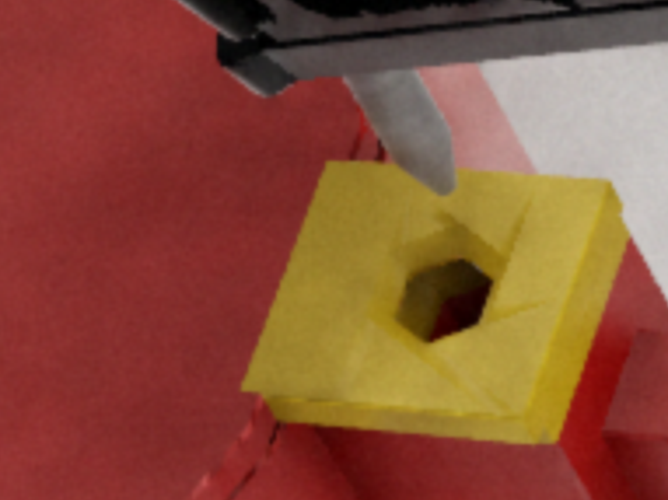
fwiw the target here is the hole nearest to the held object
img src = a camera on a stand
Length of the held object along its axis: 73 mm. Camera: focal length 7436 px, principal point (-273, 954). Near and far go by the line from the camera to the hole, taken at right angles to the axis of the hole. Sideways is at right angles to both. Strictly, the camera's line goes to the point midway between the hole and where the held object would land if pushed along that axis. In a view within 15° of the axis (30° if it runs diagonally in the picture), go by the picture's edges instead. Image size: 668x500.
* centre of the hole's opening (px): (436, 287)
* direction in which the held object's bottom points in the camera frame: [0.40, 0.48, 0.78]
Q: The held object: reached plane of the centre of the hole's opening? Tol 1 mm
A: no
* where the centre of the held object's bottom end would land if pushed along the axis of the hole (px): (491, 265)
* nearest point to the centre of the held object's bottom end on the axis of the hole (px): (391, 210)
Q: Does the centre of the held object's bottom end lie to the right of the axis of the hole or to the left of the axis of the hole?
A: right
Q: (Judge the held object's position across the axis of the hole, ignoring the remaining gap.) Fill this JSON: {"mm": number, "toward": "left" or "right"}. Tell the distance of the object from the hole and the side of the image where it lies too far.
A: {"mm": 3.6, "toward": "right"}
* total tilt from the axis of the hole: 0 deg
